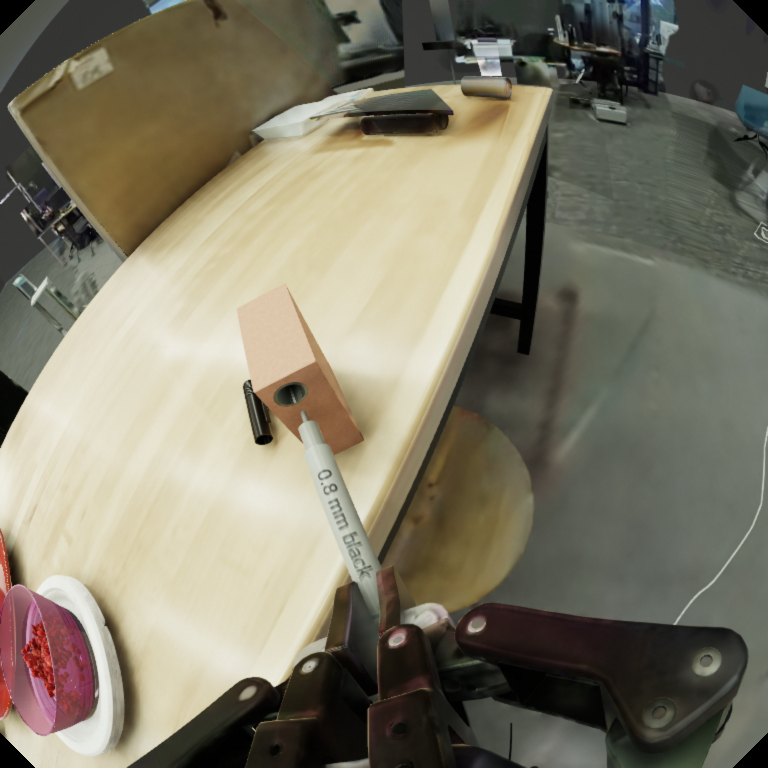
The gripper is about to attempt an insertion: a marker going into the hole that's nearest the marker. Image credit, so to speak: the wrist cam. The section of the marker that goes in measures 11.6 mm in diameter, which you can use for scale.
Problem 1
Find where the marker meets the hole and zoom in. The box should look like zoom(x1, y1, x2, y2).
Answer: zoom(220, 350, 360, 490)
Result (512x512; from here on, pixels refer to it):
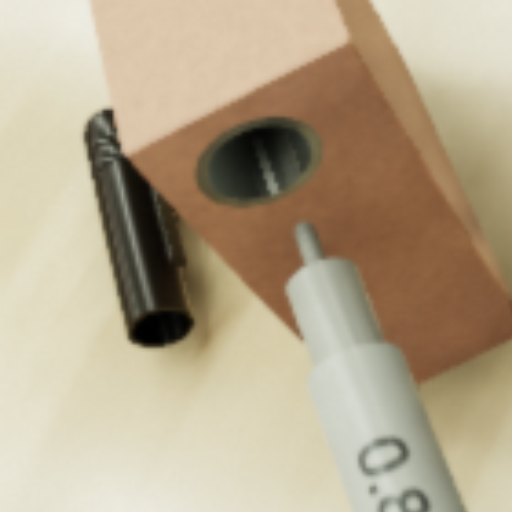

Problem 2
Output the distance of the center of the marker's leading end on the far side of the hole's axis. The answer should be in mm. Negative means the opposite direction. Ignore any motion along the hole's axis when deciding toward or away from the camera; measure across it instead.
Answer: 9.4

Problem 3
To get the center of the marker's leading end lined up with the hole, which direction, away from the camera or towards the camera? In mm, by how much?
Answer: towards, 9.4 mm

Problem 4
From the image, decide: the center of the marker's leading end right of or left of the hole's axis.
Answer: right

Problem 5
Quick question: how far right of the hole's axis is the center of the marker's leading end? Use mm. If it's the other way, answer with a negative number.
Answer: 2.5
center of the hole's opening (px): (259, 163)
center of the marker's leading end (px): (302, 223)
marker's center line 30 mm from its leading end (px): (382, 441)
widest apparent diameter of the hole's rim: 107 px
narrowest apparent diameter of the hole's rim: 68 px
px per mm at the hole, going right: 8.5
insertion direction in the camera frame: [-0.40, -0.72, 0.57]
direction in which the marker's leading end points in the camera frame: [-0.40, -0.76, 0.51]
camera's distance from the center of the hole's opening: 15.3 cm
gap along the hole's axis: 3.2 mm
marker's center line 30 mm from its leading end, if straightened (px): (379, 434)
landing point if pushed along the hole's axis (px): (295, 203)
